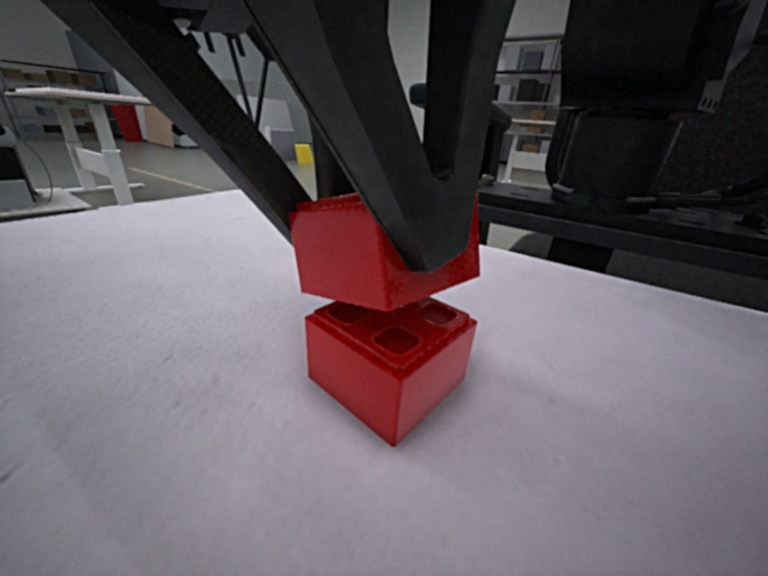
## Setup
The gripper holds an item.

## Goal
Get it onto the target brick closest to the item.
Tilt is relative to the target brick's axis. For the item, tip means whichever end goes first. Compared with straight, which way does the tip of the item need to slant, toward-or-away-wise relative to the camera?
Away from the camera

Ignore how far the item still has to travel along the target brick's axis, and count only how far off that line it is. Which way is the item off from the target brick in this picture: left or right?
left

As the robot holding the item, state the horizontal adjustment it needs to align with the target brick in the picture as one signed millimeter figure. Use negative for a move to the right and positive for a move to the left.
-1.4 mm

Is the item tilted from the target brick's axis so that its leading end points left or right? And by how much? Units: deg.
right, 9.8°

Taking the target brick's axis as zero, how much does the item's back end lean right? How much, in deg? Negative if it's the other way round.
-9.8

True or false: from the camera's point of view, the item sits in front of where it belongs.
False

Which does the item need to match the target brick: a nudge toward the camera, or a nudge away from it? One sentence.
It needs a nudge toward the camera.

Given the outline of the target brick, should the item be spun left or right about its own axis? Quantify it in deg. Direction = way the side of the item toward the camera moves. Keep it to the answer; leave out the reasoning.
right, 4.3°

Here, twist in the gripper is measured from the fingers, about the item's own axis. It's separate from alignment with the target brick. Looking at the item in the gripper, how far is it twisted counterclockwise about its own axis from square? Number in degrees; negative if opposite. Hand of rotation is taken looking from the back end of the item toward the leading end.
0.3
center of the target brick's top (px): (393, 312)
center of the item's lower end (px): (389, 284)
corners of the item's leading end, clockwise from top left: (300, 292), (390, 268), (481, 276), (387, 312)
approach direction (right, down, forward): [-0.06, 0.89, 0.46]
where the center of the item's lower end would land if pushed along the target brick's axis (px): (387, 308)
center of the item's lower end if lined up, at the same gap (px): (395, 288)
